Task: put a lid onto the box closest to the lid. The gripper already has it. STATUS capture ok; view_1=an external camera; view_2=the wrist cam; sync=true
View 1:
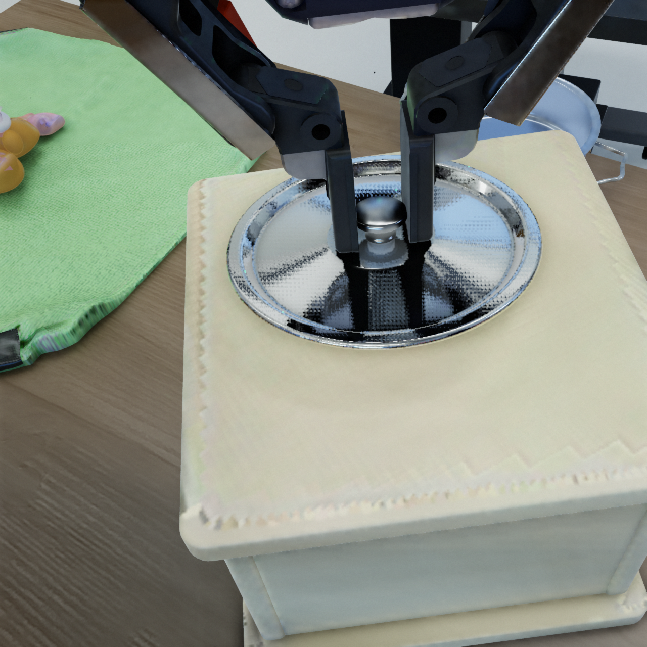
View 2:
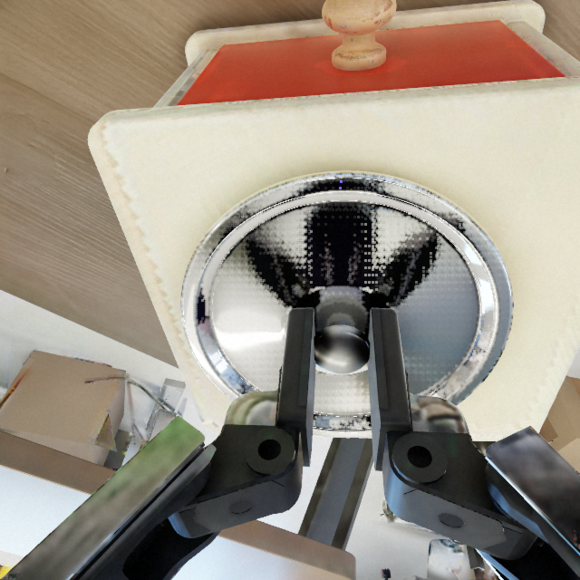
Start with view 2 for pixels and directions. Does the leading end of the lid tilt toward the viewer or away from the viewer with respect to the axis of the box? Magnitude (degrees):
7.9 deg away
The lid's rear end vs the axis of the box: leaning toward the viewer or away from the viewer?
toward
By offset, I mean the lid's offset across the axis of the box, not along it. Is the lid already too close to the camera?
Yes
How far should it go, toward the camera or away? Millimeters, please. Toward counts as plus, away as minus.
-12.8 mm
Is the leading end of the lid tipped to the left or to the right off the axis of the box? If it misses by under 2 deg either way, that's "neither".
neither
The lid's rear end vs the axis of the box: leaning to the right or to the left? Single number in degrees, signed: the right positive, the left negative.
+0.6
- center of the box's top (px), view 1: (411, 298)
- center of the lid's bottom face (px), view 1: (381, 245)
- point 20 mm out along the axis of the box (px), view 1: (410, 254)
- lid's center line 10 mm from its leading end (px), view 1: (379, 219)
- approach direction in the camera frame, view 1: [0.10, 0.63, 0.77]
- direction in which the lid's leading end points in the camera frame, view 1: [0.10, 0.73, 0.67]
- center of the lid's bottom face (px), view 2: (340, 324)
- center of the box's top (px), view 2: (362, 323)
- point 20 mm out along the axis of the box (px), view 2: (364, 368)
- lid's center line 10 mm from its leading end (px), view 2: (340, 345)
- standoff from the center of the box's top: 12.9 mm
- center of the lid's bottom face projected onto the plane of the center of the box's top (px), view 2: (340, 296)
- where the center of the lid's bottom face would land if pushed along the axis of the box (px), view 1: (382, 273)
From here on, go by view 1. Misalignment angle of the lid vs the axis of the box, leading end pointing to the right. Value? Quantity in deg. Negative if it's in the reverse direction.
+0.4
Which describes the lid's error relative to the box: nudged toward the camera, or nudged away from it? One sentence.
It's nudged away from the camera.
